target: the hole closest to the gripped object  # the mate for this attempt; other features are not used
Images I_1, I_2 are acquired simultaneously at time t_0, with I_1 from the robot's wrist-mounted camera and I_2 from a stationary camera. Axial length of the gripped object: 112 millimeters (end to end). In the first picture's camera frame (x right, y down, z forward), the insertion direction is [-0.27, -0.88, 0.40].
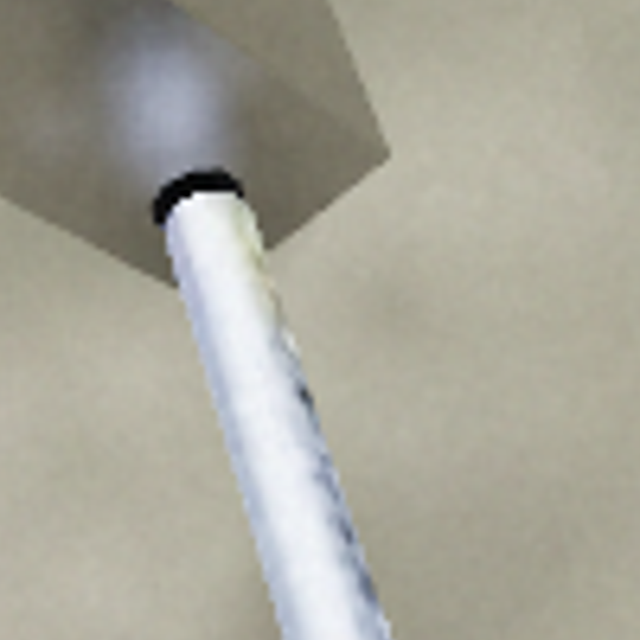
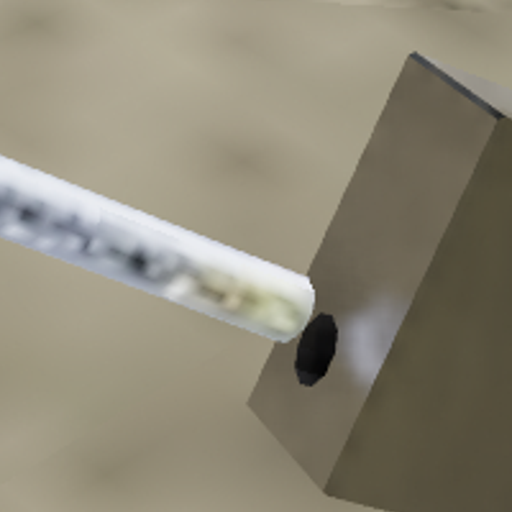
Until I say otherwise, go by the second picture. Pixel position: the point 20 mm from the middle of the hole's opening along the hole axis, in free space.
[123, 292]

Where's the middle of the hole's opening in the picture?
[316, 349]

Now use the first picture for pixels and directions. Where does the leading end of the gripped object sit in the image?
[205, 218]

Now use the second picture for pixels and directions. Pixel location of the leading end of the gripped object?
[296, 311]

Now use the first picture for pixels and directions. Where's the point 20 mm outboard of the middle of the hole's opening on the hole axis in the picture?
[274, 428]

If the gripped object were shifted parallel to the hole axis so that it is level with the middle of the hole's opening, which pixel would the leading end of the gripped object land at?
[187, 165]

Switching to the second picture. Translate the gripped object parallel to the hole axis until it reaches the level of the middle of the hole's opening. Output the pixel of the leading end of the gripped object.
[341, 324]

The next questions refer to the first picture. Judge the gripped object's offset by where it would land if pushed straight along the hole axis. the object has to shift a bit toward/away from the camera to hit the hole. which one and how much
away, 4.1 mm

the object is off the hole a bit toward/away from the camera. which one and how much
toward, 4.1 mm

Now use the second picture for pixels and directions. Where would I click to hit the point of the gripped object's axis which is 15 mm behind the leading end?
[156, 256]

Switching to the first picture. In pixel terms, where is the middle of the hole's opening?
[197, 203]

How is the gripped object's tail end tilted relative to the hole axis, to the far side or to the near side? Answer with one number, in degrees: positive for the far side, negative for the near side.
-4

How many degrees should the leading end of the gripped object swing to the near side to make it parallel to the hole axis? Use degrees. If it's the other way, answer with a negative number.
4

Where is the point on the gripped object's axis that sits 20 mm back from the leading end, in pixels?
[277, 447]

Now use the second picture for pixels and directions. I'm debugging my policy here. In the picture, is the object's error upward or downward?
Upward
